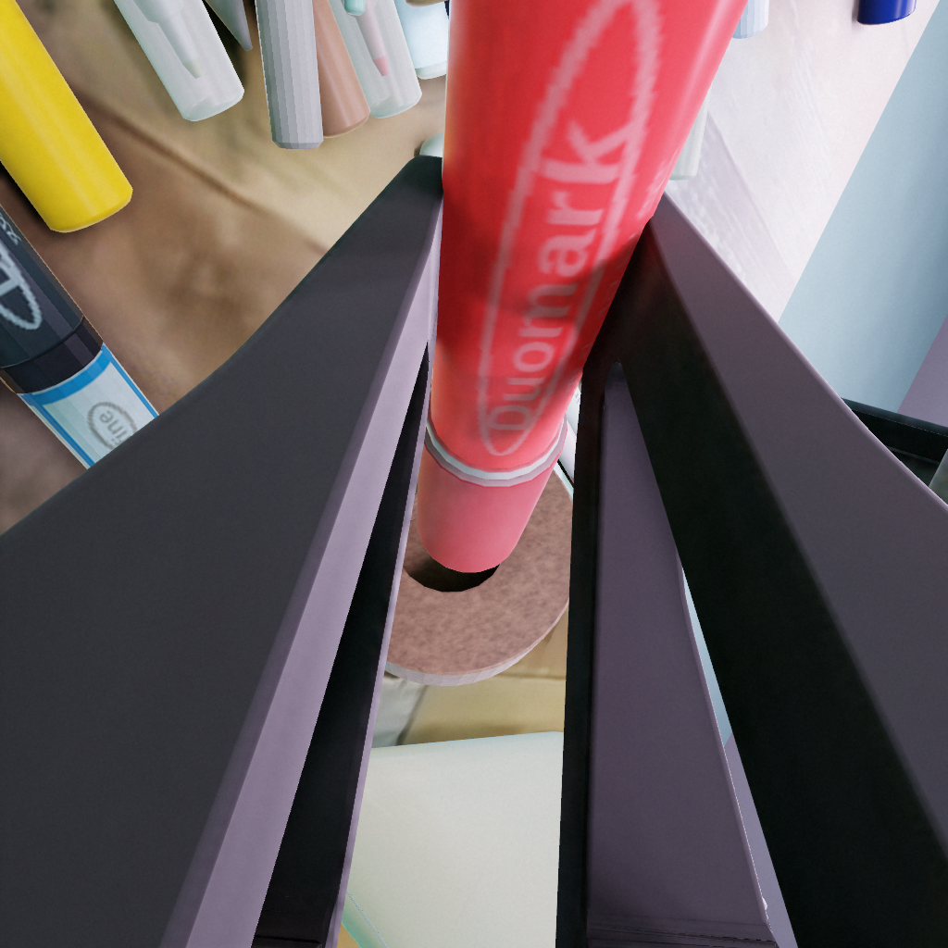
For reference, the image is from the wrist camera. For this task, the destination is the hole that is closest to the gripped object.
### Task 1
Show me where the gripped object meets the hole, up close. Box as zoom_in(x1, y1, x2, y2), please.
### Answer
zoom_in(190, 250, 590, 650)
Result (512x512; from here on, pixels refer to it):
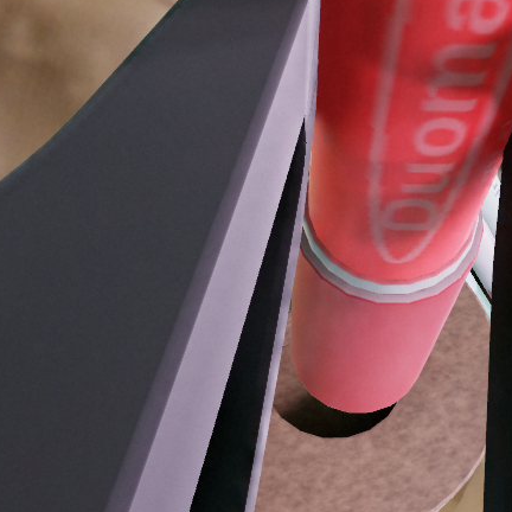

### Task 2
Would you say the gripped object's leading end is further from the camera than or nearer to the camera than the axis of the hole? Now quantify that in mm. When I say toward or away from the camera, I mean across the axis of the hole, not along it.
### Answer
2.5 mm nearer

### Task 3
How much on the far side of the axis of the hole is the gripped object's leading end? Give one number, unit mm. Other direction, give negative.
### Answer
-2.5

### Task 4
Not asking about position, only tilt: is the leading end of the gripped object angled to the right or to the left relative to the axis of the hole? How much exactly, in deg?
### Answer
0.0°

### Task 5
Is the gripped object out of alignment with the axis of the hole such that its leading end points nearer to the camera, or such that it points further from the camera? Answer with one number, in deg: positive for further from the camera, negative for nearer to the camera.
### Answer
0.5
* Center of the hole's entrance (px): (333, 366)
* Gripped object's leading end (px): (357, 349)
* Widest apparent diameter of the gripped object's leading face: 133 px
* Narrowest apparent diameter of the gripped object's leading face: 125 px
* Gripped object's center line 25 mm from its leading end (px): (372, 284)
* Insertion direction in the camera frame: [-0.08, 0.40, 0.91]
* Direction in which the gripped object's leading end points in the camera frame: [-0.08, 0.39, 0.92]
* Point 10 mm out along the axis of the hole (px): (336, 346)
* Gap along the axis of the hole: 17.3 mm
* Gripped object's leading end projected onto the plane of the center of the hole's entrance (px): (349, 383)
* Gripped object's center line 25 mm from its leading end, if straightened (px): (372, 283)
